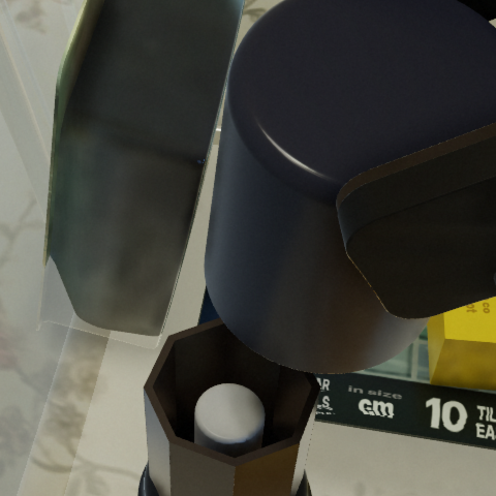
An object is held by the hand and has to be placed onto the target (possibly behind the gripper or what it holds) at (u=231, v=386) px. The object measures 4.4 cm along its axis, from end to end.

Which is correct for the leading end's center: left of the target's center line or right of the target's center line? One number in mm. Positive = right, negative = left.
+11.2

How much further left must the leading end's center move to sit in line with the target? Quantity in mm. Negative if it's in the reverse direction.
+11.2

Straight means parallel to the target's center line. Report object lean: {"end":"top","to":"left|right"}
{"end":"top","to":"right"}

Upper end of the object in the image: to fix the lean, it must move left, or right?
left

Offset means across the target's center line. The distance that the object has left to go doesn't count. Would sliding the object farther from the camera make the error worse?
Yes

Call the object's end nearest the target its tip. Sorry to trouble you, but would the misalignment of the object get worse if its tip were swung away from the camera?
Yes

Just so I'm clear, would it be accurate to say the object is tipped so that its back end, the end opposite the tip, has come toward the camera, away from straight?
Yes
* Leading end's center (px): (319, 269)
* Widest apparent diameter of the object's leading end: 235 px
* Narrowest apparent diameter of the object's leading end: 196 px
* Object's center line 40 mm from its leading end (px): (372, 101)
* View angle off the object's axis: 31 degrees
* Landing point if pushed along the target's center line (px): (305, 348)
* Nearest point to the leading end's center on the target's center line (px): (236, 310)
